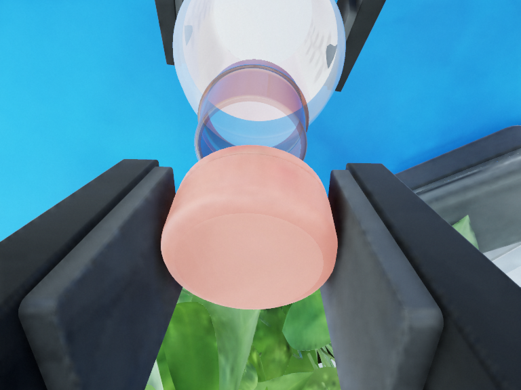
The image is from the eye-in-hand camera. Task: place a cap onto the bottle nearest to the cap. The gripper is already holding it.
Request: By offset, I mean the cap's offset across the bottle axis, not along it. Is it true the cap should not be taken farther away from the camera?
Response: Yes

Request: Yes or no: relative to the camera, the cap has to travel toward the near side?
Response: Yes

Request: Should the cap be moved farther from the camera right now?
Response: No

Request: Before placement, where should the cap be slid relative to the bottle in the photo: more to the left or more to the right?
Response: It should be slid more to the left.

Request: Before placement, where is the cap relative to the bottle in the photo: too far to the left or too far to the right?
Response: It's too far to the right.

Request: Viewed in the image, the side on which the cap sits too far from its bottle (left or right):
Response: Right
